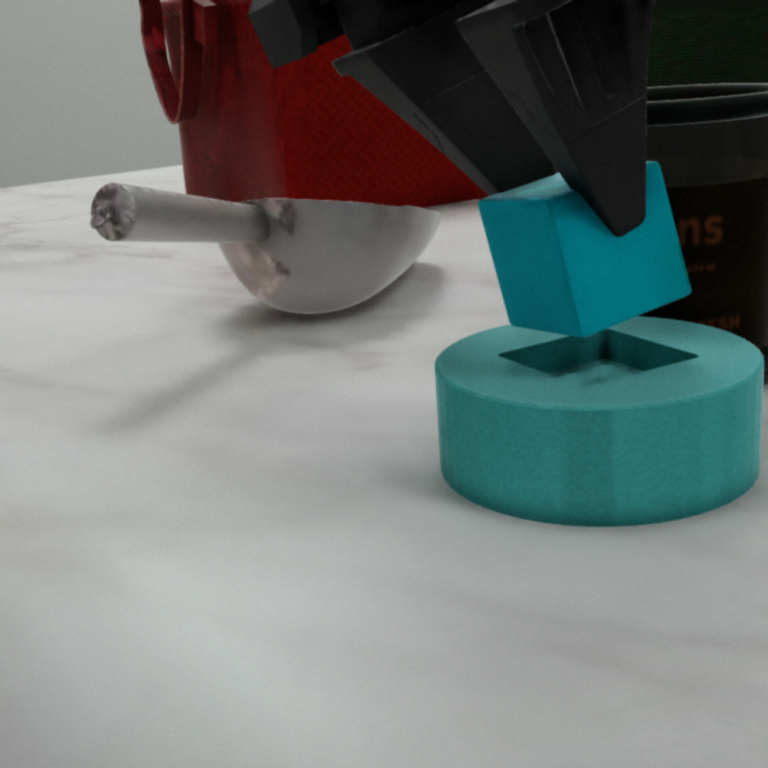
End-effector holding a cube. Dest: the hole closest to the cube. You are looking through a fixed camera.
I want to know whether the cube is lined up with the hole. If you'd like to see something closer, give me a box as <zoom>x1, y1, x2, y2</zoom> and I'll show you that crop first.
<zoom>408, 150, 768, 510</zoom>
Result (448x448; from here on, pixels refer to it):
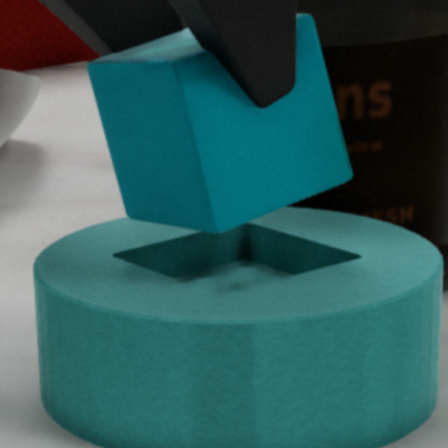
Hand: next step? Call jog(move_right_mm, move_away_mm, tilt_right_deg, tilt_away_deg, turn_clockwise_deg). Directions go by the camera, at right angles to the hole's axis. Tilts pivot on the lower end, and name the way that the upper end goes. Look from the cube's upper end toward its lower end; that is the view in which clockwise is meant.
jog(-1.0, 0.1, 11, 1, -3)
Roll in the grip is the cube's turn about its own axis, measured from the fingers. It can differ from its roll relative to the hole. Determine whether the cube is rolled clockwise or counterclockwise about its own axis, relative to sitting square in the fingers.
clockwise
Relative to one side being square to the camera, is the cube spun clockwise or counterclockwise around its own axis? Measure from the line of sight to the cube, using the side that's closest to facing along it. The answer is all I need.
counterclockwise
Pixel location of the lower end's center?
[235, 200]
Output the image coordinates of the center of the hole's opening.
[231, 255]
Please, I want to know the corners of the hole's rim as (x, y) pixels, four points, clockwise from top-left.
[105, 253], [245, 221], [365, 256], [216, 295]
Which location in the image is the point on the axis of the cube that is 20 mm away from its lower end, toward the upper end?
[217, 118]
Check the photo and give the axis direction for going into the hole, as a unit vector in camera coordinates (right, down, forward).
[0.07, 0.95, 0.30]
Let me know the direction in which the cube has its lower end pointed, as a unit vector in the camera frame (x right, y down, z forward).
[0.26, 0.93, 0.27]
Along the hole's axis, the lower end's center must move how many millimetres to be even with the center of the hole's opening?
13.3 mm
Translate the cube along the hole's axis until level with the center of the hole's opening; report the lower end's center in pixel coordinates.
[236, 255]
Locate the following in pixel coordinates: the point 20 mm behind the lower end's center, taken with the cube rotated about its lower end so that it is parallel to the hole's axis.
[234, 115]
